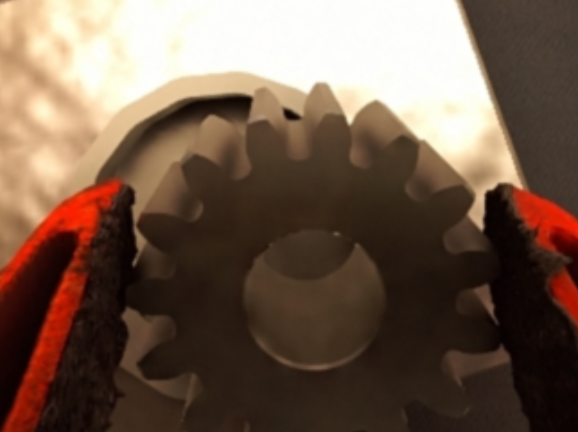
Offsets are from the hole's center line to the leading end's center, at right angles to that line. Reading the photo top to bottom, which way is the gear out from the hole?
Toward the top
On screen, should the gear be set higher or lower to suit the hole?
lower
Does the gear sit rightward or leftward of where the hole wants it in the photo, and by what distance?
Rightward, 13.4 mm
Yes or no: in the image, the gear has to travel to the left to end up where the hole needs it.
Yes
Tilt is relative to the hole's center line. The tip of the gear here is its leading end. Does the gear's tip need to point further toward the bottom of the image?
Yes
